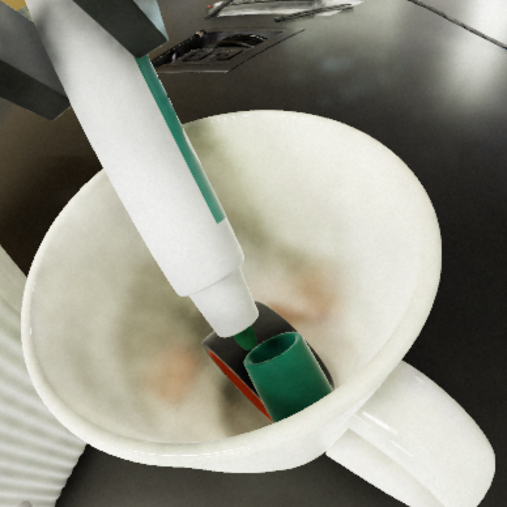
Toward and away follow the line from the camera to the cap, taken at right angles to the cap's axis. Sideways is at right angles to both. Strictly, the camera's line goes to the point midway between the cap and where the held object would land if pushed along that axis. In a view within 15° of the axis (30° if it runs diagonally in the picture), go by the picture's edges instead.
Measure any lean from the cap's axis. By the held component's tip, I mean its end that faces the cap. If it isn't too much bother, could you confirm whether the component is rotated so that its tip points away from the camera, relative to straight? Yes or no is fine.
Yes
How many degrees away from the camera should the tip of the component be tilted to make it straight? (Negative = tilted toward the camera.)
-6°
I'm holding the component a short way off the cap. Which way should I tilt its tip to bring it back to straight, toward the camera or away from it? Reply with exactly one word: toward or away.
toward
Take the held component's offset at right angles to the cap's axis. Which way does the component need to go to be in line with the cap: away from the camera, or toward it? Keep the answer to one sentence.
It needs to go away from the camera.
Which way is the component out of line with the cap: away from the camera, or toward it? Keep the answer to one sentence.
It is out of line toward the camera.
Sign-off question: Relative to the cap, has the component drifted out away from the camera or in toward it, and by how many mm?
In toward the camera, 2.3 mm
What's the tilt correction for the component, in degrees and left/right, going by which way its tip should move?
2° left
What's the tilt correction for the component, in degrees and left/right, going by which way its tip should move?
2° left
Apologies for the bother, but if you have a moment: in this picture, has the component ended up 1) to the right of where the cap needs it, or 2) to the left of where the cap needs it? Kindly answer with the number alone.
2
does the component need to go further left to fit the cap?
no
